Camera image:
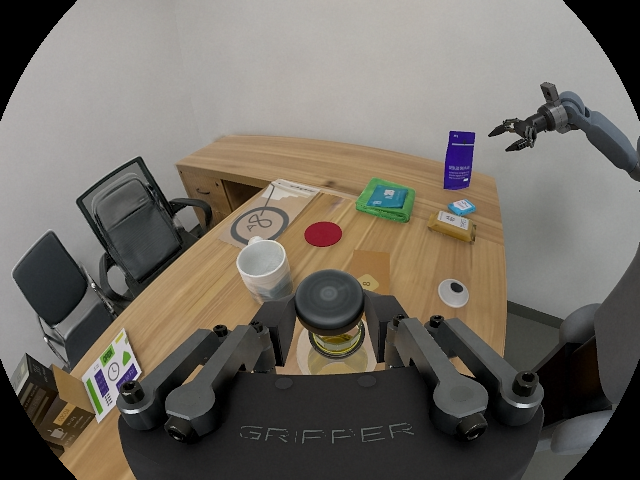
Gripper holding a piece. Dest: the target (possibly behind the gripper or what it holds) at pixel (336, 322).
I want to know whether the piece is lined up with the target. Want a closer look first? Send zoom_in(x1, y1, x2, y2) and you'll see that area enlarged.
zoom_in(280, 270, 390, 380)
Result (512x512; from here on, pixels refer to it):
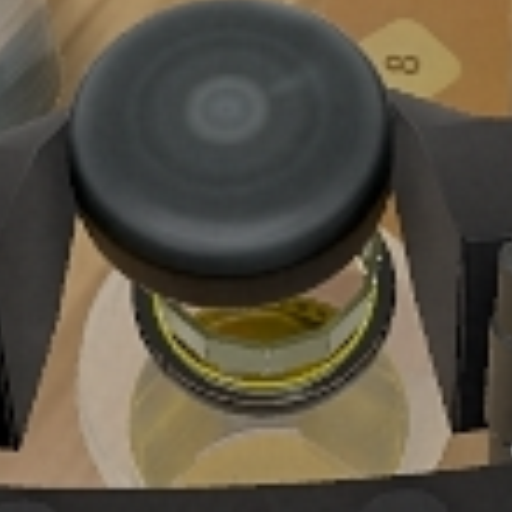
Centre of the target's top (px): (264, 243)
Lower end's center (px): (232, 167)
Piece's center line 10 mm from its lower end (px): (228, 124)
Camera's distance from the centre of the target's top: 16.6 cm
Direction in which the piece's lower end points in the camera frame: [0.08, 0.74, 0.67]
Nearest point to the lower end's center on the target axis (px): (261, 150)
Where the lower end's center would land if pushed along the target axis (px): (239, 258)

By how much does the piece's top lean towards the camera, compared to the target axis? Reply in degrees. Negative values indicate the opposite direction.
0

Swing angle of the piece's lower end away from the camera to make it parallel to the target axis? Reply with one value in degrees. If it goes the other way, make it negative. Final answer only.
0
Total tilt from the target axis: 1 degree
